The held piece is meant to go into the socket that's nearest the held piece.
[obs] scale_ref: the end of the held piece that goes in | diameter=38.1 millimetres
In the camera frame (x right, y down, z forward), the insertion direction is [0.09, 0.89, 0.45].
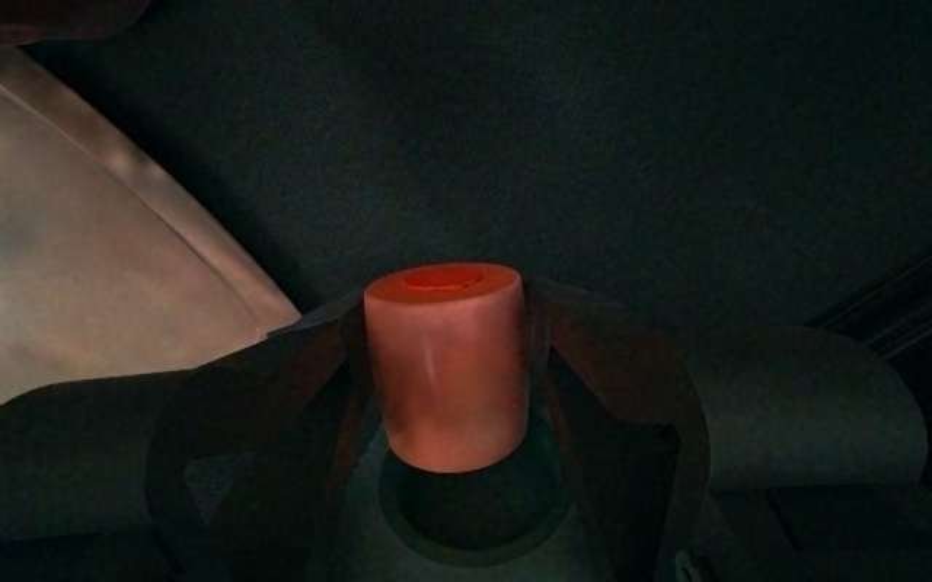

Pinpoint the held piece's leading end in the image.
(458, 426)

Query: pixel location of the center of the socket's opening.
(475, 467)

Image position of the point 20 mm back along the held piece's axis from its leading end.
(450, 356)

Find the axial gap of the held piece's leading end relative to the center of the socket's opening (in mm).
5.9

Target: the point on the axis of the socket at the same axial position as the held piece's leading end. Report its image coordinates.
(473, 450)

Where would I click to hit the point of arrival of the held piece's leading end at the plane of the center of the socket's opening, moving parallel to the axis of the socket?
(460, 442)

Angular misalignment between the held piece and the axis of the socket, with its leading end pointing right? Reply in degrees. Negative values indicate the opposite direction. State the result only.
-1

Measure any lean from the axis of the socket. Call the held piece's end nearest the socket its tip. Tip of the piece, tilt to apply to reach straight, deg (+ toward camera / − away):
-10°

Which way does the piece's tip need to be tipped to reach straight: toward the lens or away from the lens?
Away from the lens, by 10°.

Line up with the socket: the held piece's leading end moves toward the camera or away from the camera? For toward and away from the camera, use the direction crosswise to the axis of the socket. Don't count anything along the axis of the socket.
Toward

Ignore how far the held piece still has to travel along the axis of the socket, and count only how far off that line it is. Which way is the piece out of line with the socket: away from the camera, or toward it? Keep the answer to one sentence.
It is out of line away from the camera.
